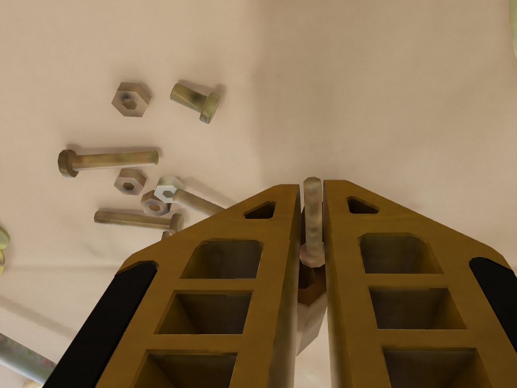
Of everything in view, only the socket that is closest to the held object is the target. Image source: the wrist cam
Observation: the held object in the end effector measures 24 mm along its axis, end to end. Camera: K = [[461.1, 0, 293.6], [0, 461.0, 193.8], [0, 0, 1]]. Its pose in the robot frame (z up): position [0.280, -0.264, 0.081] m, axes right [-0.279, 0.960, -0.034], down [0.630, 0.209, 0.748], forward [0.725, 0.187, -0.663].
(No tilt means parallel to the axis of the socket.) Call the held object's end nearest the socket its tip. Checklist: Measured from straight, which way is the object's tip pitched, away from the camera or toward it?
The tip is pitched 5° toward the camera.

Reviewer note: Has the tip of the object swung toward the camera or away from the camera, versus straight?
The tip has swung 5° toward the camera.

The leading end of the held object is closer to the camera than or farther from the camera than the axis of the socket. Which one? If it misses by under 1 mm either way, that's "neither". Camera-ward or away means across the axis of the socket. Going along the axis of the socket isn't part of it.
farther

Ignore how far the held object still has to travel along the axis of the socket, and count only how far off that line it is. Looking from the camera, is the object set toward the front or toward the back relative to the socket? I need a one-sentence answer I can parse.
It is set toward the back.

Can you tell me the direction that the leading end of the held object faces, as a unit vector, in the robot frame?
[0.94, 0.32, 0.10]

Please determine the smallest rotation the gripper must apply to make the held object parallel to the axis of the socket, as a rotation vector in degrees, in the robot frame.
[-1, 6, -8]

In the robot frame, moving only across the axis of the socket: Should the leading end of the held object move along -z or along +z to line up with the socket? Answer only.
+z

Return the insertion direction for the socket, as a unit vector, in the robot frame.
[0.98, 0.19, 0.00]

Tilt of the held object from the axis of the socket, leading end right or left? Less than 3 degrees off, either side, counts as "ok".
right

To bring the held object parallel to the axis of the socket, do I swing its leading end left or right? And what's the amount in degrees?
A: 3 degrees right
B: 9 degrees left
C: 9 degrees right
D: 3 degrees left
B

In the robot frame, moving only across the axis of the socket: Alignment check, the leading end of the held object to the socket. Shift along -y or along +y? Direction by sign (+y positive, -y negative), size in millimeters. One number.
-3

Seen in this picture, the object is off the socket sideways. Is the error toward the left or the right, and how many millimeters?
Toward the right, 2 mm

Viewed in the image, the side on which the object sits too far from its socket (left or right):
Right

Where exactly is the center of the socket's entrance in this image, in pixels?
(299, 274)

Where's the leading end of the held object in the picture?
(314, 256)

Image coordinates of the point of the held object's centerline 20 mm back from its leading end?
(313, 193)

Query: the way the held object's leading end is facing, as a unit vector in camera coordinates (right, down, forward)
[0.04, 0.74, 0.67]

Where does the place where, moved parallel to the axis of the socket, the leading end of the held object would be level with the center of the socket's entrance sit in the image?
(312, 263)

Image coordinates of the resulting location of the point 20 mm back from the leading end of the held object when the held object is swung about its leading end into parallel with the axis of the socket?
(326, 201)

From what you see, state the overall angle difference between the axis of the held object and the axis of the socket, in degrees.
10 degrees
